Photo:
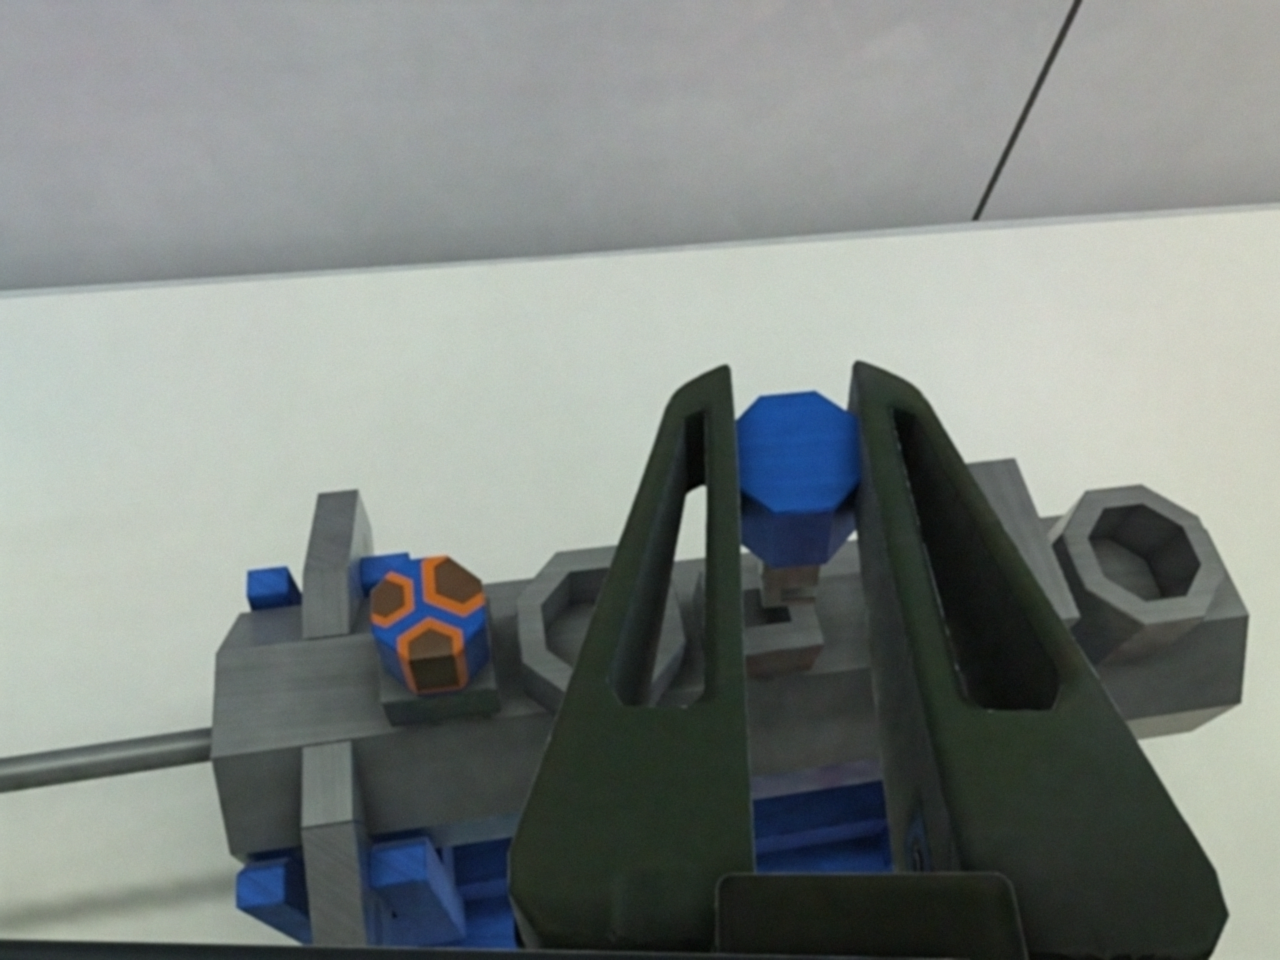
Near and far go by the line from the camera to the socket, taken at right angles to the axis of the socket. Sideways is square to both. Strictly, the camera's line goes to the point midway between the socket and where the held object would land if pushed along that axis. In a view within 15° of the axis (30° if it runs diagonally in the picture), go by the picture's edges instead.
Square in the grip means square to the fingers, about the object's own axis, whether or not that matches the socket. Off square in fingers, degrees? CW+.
-4.0°

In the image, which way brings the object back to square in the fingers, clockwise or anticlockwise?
clockwise

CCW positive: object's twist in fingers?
+4.0°

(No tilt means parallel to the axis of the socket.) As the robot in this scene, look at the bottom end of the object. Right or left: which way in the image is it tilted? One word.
right

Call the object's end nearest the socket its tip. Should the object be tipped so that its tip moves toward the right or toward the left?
Its tip should move toward the left.

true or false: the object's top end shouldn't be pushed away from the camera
false

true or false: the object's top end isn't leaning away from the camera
true

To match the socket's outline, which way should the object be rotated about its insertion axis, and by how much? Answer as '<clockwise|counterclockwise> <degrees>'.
counterclockwise 6.8

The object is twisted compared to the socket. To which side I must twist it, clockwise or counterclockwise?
Counterclockwise

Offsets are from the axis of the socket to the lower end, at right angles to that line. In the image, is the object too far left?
No

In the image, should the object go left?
Yes

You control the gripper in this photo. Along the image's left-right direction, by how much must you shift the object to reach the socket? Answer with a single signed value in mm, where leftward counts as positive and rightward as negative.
+2.4 mm

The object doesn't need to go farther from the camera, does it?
Yes, it does.

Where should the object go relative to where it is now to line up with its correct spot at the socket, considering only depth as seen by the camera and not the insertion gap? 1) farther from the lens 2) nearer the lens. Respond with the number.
1
